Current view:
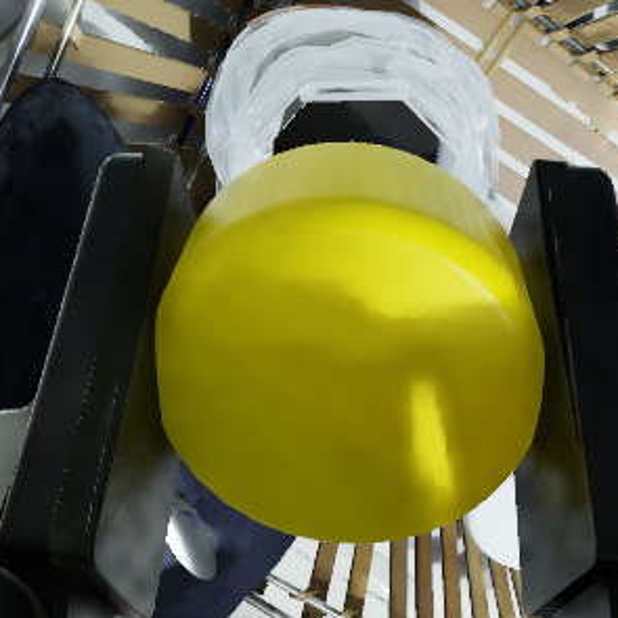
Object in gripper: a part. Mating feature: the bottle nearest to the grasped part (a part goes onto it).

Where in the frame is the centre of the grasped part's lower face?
[351, 313]
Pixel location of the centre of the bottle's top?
[356, 216]
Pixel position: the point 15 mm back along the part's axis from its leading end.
[347, 394]
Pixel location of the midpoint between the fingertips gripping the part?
[354, 224]
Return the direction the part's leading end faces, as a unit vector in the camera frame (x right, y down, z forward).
[0.03, -0.51, 0.86]
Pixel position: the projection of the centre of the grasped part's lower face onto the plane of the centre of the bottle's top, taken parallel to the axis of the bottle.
[355, 274]
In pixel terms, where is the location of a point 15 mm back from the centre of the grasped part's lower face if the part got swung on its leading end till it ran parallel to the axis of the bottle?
[344, 373]
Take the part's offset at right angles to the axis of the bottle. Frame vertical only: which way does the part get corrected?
Toward the top
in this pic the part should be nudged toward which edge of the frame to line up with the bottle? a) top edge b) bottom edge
a
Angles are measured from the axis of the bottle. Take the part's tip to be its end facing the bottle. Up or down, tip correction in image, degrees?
Down 8°
